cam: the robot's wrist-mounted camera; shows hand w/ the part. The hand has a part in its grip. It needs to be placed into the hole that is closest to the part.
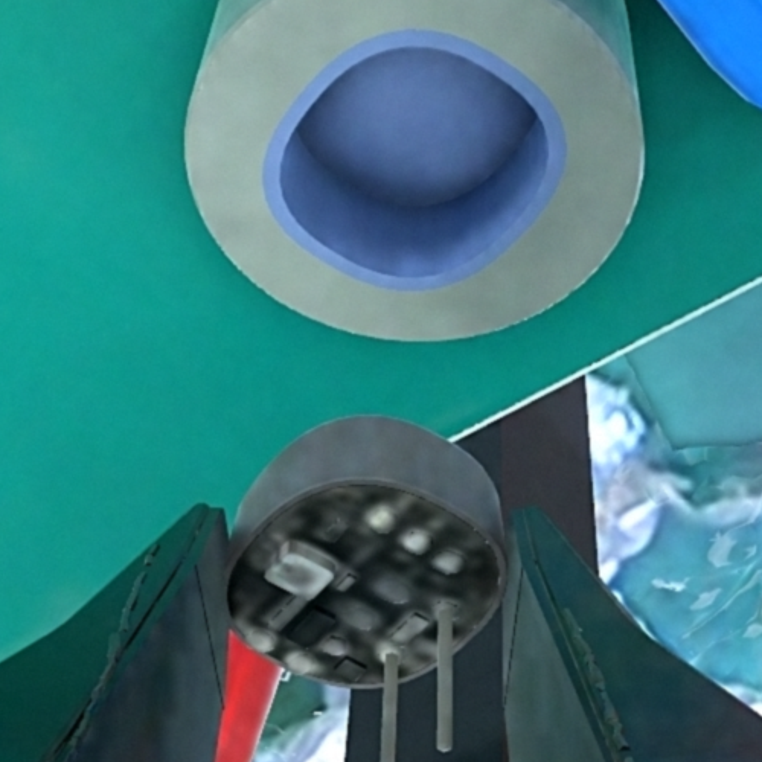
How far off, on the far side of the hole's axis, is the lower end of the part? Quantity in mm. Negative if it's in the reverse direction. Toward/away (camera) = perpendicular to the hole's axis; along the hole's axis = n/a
19.2

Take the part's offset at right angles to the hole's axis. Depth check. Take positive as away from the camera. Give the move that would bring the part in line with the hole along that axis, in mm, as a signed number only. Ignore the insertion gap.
-19.2

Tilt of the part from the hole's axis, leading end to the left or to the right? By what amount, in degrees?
Left, 1 degree

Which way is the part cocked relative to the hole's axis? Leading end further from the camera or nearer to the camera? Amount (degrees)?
Further, 3 degrees

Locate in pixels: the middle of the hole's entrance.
(412, 168)

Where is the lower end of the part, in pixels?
(366, 513)

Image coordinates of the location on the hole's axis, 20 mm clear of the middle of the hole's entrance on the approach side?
(403, 281)

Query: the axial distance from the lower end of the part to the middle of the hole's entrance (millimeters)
33.1 mm

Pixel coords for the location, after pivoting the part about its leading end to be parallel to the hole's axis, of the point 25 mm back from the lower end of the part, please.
(347, 723)

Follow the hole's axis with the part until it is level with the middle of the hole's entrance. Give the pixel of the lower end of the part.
(385, 305)
